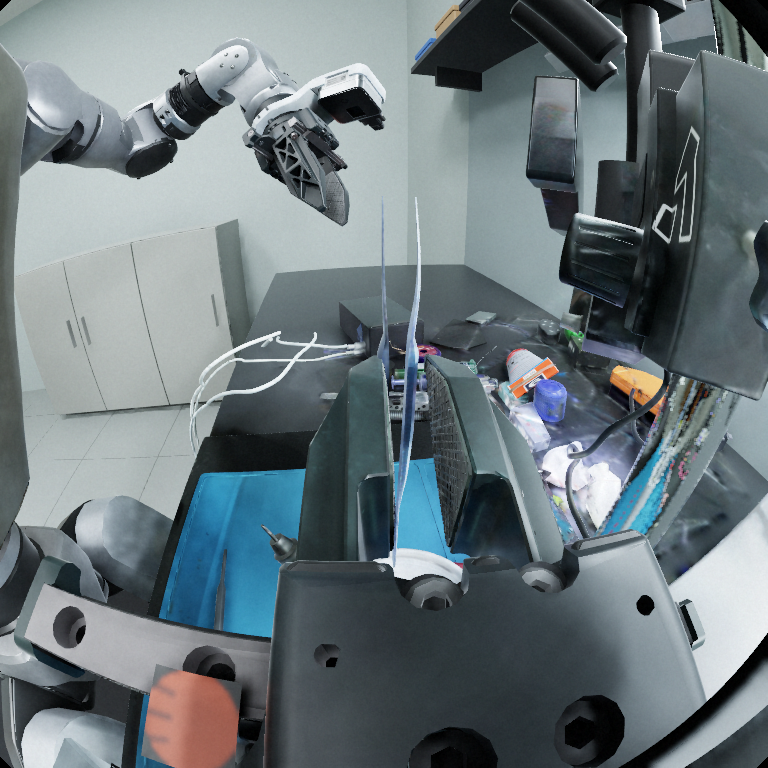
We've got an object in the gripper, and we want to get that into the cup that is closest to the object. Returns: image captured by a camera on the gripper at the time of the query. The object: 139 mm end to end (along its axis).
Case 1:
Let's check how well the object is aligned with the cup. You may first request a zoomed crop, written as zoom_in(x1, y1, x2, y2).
zoom_in(230, 368, 630, 768)
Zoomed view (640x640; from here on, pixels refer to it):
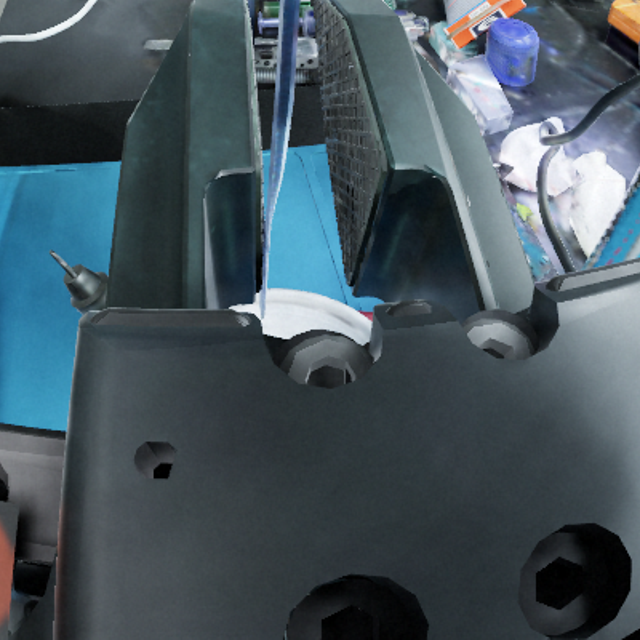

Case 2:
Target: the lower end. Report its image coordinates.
(262,308)

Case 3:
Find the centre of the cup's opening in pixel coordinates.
(275,397)

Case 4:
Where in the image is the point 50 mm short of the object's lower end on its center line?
(267,178)

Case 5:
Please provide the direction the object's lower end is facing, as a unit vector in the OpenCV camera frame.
[0.00, 0.88, 0.48]

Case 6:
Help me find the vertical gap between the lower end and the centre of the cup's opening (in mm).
1.6 mm

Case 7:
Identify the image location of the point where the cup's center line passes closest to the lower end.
(275,395)

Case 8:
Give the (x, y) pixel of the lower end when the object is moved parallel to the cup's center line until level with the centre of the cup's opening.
(262,311)

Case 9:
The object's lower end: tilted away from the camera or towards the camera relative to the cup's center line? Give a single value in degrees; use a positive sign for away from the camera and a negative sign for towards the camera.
-1

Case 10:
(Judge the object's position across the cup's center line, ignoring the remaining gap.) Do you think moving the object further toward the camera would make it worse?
No

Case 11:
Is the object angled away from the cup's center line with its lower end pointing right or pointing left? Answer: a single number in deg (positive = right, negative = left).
0
